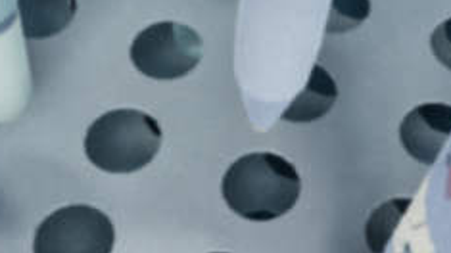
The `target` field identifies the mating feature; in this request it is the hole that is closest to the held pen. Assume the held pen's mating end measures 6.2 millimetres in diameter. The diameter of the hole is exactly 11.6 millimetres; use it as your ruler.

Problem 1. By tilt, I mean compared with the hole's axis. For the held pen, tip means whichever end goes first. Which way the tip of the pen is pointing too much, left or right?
It points too much to the left.
